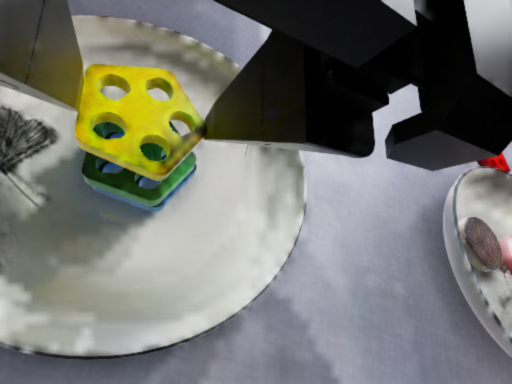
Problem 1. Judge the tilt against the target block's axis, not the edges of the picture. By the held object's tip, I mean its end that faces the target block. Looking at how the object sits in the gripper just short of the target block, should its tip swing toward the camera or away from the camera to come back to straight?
Its tip should swing 7.5° toward the camera.
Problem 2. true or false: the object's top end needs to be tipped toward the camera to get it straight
false
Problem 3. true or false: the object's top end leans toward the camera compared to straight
true
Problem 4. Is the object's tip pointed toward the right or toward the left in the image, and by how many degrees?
Toward the left, 7.0°
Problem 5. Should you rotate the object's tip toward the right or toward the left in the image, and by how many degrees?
Toward the right, 7.0°
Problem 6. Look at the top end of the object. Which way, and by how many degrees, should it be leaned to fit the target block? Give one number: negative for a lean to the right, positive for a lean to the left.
+7.0°
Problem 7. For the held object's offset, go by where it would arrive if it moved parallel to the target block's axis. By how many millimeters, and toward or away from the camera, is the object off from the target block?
3.3 mm away from the camera.
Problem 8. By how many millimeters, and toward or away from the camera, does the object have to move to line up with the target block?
3.3 mm toward the camera.
